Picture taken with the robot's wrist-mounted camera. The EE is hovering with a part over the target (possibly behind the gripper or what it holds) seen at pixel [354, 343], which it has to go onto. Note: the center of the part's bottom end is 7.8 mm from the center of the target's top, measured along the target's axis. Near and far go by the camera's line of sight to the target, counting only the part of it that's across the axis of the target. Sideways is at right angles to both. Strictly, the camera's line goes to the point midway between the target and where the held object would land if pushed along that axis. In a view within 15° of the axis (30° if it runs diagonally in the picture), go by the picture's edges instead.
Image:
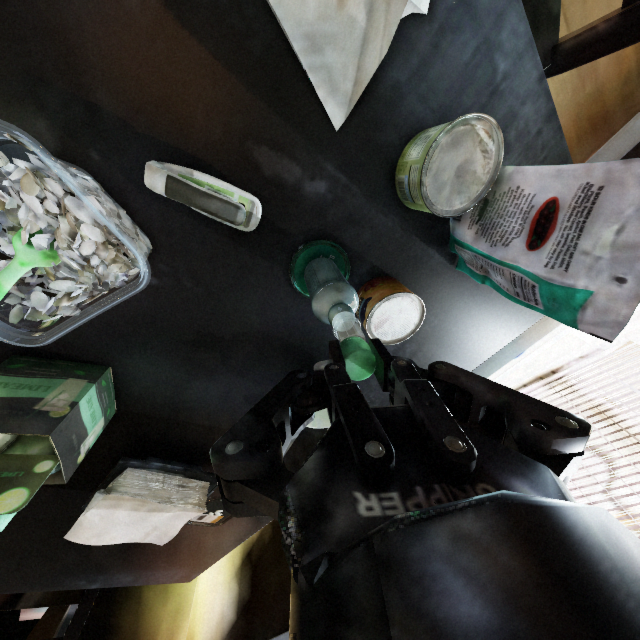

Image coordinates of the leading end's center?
[352, 351]
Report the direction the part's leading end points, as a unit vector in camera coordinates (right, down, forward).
[-0.05, -0.30, 0.95]
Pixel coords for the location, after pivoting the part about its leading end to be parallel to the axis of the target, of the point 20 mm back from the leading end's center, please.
[360, 369]
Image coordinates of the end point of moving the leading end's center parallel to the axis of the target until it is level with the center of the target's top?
[349, 344]
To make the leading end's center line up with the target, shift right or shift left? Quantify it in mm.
Right, 4 mm
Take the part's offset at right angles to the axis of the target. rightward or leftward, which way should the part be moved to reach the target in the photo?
rightward
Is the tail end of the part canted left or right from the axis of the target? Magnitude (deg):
0 degrees
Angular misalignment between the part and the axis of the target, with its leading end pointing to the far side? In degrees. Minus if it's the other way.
16
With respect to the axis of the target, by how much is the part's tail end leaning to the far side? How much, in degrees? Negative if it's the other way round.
-16
